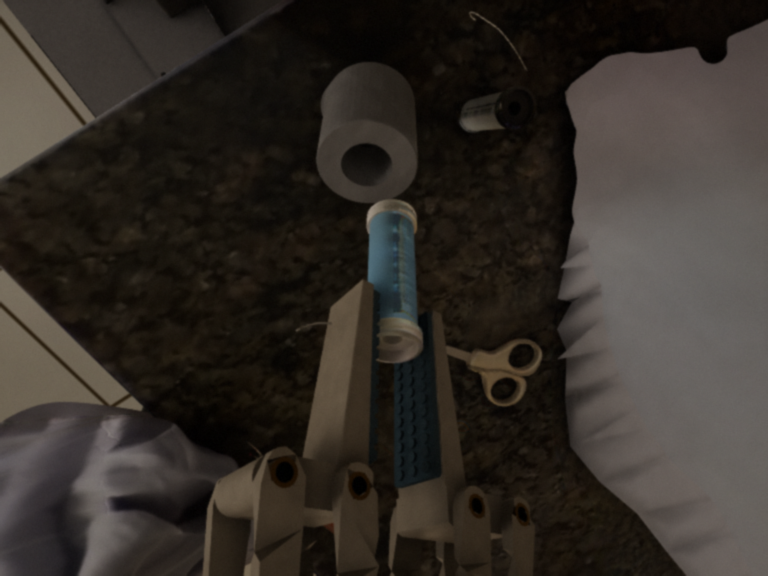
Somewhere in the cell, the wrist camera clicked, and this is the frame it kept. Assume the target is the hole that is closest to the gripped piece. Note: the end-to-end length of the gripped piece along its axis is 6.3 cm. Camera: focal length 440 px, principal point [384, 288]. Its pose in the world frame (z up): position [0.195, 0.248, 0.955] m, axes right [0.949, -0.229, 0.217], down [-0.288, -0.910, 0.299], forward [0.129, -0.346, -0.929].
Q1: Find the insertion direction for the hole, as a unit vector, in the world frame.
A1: [0.32, 0.52, -0.79]

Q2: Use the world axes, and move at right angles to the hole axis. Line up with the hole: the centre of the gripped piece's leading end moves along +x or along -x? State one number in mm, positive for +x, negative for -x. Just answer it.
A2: -10.5

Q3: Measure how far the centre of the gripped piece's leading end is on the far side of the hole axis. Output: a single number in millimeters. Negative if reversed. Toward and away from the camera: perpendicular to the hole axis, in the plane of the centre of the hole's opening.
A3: 1.2

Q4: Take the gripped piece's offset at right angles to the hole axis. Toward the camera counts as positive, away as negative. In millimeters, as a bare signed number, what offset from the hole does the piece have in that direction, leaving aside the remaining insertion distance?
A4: -1.2

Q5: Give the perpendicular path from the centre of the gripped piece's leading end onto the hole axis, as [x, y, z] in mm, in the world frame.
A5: [-10.5, 3.9, -1.6]

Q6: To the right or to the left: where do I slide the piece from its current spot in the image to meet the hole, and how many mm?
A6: To the left, 11.3 mm

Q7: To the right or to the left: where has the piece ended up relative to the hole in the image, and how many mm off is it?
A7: To the right, 11.3 mm
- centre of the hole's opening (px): [367, 165]
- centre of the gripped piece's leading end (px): [392, 217]
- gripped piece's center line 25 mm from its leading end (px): [392, 264]
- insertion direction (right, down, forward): [0.01, -0.80, 0.60]
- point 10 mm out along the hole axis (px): [366, 180]
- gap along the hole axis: 30.8 mm
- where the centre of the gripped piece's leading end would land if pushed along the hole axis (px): [392, 168]
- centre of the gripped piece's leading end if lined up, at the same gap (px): [364, 214]
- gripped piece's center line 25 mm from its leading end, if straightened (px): [391, 264]
